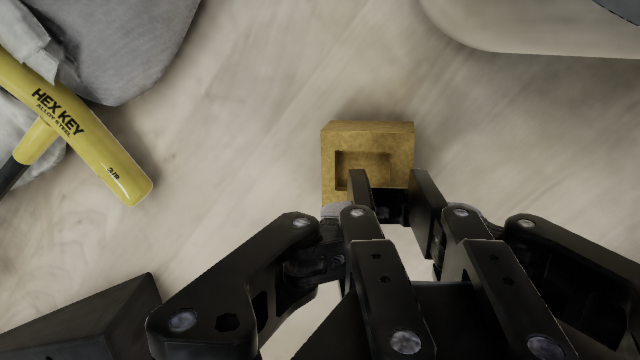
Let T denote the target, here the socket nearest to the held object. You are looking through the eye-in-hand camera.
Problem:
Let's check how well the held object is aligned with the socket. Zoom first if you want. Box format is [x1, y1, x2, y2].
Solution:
[290, 110, 470, 290]
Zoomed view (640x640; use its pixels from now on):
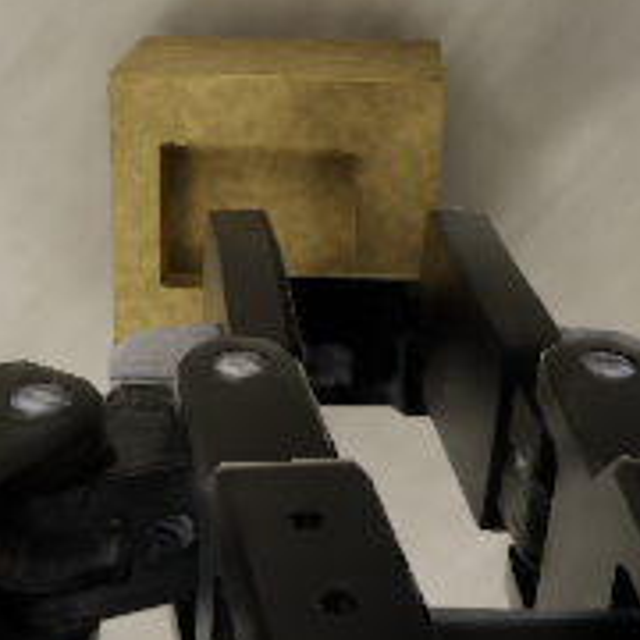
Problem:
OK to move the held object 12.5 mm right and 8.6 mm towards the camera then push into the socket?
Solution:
Not yet. That move goes the wrong way. Tilt the held object's tail end 10° left and 14° away from the camera, pivoting on its leading end. Shift the held object 12.5 mm left and 8.6 mm towards the camera. Then slide it straight in.
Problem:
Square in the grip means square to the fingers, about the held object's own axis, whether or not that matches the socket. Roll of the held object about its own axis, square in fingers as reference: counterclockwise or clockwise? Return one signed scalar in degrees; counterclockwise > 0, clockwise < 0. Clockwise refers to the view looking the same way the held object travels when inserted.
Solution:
0
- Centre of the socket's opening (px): x=256, y=220
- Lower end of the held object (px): x=329, y=338
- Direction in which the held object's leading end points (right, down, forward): [-0.02, -0.12, 0.99]
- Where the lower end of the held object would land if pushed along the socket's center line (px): x=334, y=300
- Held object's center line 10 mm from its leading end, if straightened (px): x=325, y=369
